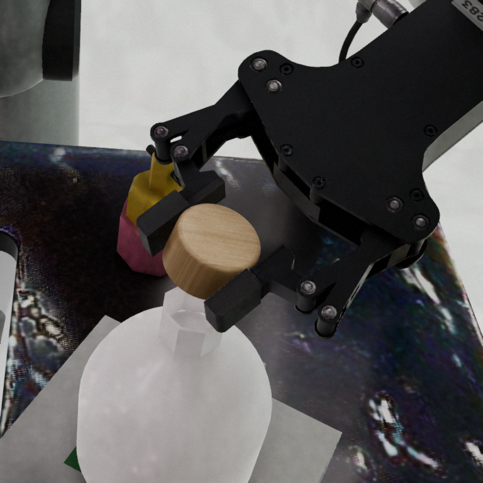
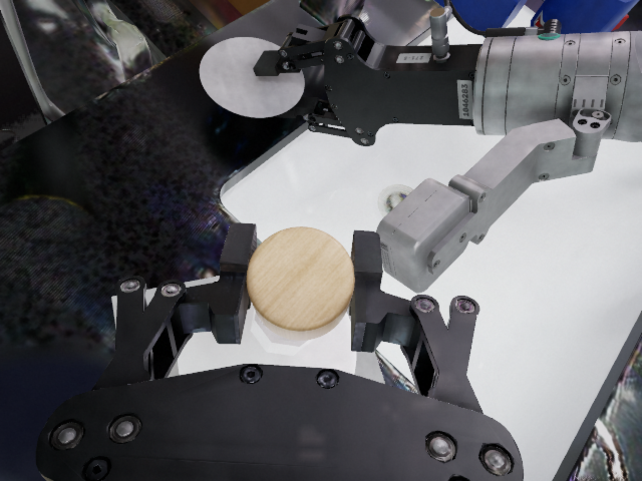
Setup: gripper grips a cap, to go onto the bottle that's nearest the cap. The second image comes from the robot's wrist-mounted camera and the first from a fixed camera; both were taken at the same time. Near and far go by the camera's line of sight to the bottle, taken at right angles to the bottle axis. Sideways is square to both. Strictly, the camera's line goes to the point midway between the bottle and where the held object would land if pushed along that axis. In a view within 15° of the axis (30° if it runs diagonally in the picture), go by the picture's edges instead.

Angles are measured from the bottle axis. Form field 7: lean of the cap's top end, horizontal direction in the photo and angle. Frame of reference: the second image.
Left, 8°
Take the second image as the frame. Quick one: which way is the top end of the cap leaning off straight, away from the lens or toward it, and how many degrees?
Toward the lens, 9°
